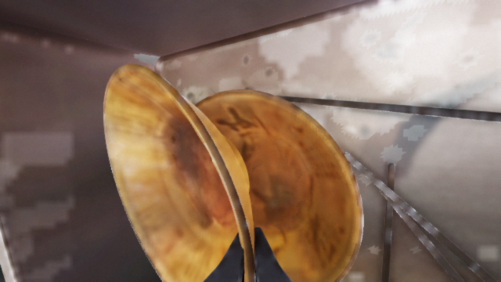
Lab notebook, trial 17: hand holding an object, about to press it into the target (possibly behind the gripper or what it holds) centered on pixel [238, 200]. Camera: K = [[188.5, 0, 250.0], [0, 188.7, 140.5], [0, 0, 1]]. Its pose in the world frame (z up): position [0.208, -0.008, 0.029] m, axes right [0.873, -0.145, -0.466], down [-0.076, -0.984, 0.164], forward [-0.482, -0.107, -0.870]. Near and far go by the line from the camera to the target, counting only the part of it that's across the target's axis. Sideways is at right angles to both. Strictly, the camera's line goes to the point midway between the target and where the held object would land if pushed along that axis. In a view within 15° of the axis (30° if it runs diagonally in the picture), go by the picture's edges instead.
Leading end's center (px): (217, 171)
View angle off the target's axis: 41°
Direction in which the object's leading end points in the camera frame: [0.63, -0.24, 0.74]
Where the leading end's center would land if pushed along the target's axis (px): (224, 168)
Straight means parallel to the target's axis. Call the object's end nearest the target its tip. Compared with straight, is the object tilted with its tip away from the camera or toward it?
It's tilted with its tip toward the camera.
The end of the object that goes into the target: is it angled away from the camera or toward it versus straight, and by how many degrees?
Toward the camera, 13°
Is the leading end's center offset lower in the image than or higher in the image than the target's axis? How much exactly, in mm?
Higher, 33.1 mm
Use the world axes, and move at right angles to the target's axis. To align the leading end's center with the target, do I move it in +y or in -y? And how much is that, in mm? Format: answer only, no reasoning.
-y, 32.3 mm
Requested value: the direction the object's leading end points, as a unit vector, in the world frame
[0.22, 0.07, -0.97]
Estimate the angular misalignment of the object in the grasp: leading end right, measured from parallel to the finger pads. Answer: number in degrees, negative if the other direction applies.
38
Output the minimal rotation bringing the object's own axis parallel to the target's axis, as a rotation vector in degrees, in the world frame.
[-4, 12, 0]
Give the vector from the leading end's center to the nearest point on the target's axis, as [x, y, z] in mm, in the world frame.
[9.8, -32.3, 0.0]
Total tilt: 13°
